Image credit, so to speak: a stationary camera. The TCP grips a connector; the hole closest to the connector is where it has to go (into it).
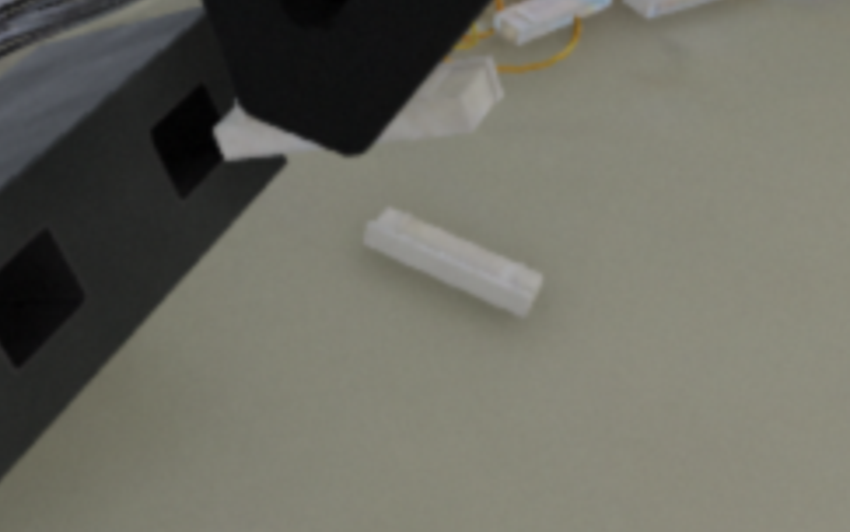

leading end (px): (229, 127)
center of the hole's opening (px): (192, 140)
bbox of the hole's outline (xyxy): [146, 80, 234, 202]
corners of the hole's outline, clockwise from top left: (146, 132), (203, 80), (234, 148), (181, 202)
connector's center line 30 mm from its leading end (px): (473, 94)
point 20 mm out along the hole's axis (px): (328, 120)
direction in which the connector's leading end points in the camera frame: [-0.81, 0.03, 0.58]
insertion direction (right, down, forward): [-0.78, 0.03, 0.63]
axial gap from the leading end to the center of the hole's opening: 9.1 mm
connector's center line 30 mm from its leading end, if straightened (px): (466, 90)
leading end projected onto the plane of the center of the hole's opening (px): (170, 136)
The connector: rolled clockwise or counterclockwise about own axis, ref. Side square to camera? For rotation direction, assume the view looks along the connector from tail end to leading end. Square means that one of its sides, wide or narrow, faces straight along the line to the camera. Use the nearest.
counterclockwise
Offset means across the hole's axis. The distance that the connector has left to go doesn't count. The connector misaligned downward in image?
No
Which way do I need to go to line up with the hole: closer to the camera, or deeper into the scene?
Deeper into the scene.
